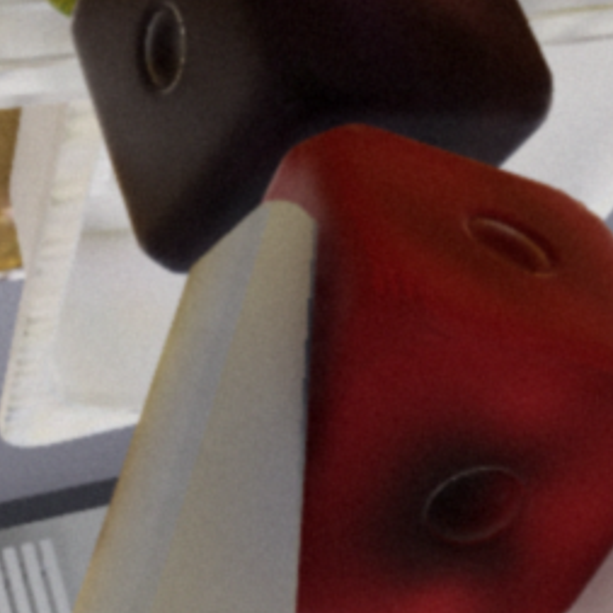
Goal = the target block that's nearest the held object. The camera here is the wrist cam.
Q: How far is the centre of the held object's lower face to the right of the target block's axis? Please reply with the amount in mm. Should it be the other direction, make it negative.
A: -0.6
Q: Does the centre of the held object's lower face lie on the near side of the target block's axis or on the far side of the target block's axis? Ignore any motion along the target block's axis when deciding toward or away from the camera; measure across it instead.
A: near side
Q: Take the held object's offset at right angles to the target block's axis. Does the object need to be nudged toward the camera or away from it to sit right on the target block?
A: Away from it
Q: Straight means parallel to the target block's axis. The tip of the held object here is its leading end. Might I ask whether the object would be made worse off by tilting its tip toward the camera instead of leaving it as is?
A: No
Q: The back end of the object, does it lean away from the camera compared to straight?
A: No
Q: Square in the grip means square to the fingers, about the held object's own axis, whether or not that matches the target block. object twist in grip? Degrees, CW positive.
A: +1.6°
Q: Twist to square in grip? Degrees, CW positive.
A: -1.6°
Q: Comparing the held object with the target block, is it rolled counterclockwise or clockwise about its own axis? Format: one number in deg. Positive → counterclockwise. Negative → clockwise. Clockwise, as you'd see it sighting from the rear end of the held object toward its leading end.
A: -2.2
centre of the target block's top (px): (359, 197)
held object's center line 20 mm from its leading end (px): (436, 410)
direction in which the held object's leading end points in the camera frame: [-0.28, -0.59, 0.75]
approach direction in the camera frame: [-0.35, -0.87, 0.35]
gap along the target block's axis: 11.9 mm
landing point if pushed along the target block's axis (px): (347, 182)
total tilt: 28.5°
